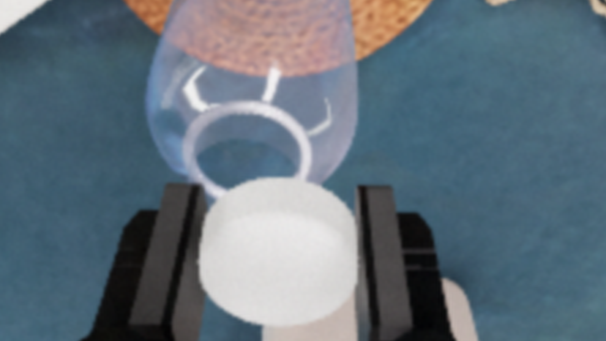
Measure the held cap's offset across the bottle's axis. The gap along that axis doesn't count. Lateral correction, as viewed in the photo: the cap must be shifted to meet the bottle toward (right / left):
Left

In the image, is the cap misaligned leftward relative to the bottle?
No

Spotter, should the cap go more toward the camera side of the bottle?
No
